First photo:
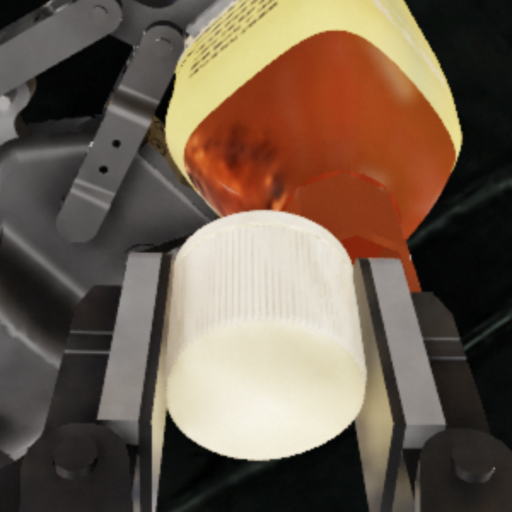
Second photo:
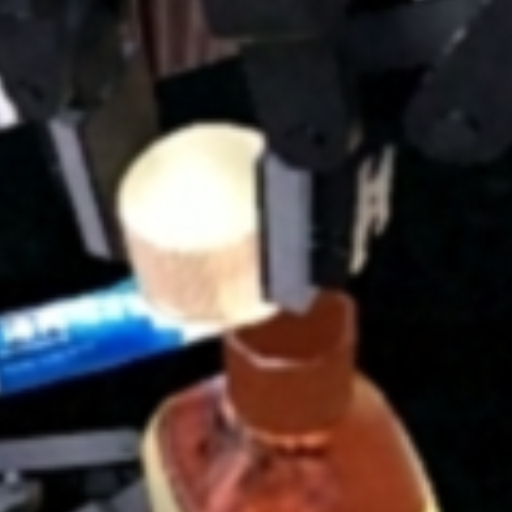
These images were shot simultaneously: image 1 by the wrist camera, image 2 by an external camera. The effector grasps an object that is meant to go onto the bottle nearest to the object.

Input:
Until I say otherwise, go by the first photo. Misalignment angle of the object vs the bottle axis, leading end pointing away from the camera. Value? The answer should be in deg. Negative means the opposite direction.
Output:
-8
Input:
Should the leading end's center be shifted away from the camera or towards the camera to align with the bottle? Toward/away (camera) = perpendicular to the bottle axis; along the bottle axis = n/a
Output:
away
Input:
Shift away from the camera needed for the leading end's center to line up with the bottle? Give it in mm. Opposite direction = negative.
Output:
6.9
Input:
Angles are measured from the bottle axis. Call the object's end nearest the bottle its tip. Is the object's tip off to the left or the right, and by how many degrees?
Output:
The right, 2°
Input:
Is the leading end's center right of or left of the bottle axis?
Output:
left
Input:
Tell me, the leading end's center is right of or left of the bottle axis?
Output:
left
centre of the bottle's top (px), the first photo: (352,289)
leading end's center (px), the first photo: (263,280)
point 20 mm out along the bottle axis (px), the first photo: (367,362)
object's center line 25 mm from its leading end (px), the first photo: (266,395)
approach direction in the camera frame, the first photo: [-0.04, -0.38, 0.92]
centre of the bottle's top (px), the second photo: (288,319)
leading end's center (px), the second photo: (217,268)
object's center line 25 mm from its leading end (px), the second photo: (201,184)
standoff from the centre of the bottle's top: 3.8 mm
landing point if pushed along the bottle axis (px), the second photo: (218,281)
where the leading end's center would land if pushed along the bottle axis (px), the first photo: (263,267)
